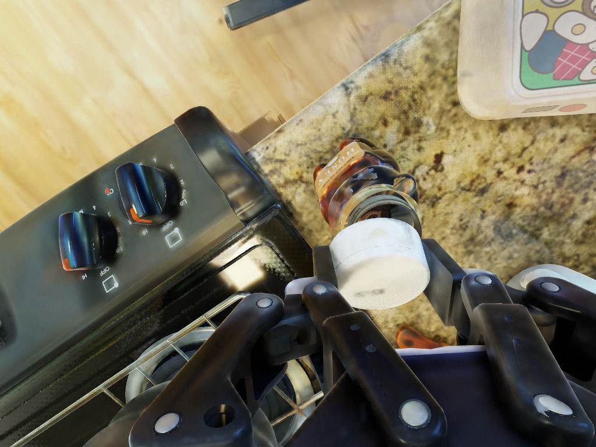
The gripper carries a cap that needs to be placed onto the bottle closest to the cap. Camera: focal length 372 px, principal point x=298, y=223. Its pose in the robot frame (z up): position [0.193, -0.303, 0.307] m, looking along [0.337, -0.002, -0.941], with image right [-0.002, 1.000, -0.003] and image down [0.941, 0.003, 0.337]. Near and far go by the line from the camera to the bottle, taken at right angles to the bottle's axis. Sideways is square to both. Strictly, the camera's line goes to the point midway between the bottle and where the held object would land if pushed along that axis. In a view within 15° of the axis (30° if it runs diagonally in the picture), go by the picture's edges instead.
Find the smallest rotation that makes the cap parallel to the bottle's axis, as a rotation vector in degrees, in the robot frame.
[2, -26, 0]

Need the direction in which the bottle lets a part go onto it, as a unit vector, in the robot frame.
[0.00, 0.00, -1.00]

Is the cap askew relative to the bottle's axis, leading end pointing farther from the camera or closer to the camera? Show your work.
Leading end at x=373, y=249
10 mm back along its center line: x=377, y=267
If it were straight, that would be at x=378, y=259
The difference has a component of 8.3 px farther from the camera
At about 2.11 px/mm, that's 8.3 / 2.11 = 3.9 mm
Its tail end leans asin(3.9 / 10) = 23° that way, so its leading end points closer to the camera
Final answer: closer

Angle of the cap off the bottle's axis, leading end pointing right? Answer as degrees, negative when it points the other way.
+11

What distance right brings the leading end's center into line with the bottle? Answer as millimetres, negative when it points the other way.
+8.1

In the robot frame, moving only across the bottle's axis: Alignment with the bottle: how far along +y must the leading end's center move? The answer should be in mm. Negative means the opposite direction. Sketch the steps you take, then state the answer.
Move right ≈ 8.1 mm, along [-0.49, 0.87, 0.00]
Move farther from the camera ≈ 1.4 mm, along [0.87, 0.49, 0.00]
y: 8.1 × 0.87 + 1.4 × 0.49 = 7.7 mm
Final answer: +7.7

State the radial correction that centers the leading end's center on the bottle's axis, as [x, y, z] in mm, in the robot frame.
[-2.8, 7.7, 0.0]
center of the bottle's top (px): x=386, y=235
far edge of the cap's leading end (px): x=390, y=273
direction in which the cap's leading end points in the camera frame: [-0.03, -0.71, 0.70]
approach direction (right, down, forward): [0.00, -0.34, 0.94]
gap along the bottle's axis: 10.0 mm
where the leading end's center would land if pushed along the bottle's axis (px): x=369, y=241
